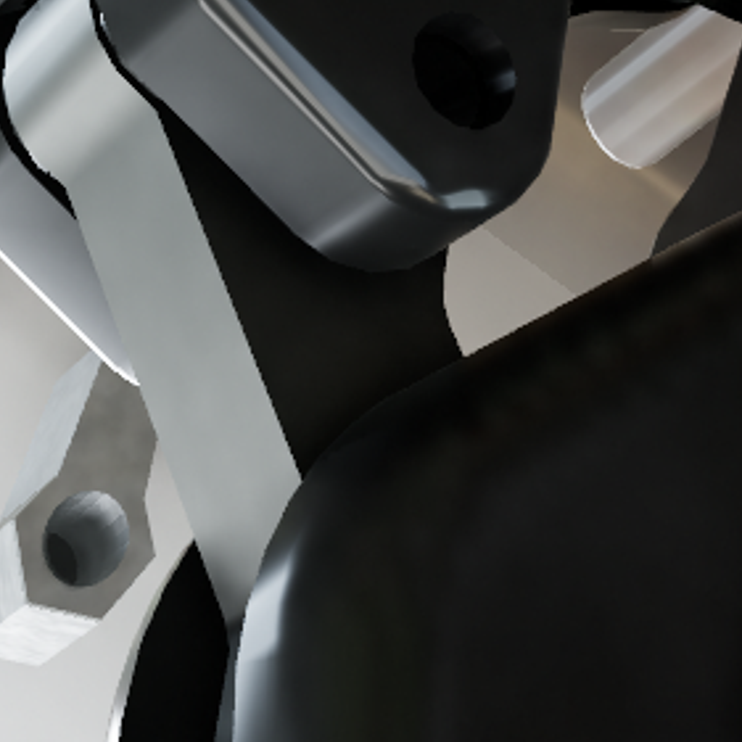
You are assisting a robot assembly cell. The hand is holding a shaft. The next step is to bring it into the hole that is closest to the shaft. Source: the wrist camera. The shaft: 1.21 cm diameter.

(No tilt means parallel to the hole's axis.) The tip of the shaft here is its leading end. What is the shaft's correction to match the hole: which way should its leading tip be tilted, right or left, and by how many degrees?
Right, 5 degrees
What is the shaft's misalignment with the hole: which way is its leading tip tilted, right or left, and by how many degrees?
Left, 5 degrees
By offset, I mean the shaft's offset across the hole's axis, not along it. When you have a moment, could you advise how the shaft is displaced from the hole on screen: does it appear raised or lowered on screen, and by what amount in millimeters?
Raised, 6.2 mm
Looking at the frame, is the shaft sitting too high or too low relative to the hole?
Too high
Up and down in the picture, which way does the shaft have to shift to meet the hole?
Down
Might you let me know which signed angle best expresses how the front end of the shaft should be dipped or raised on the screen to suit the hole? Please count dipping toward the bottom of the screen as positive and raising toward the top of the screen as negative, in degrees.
-7°
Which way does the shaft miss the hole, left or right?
right
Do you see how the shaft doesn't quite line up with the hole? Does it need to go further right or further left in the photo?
It needs to go further left.
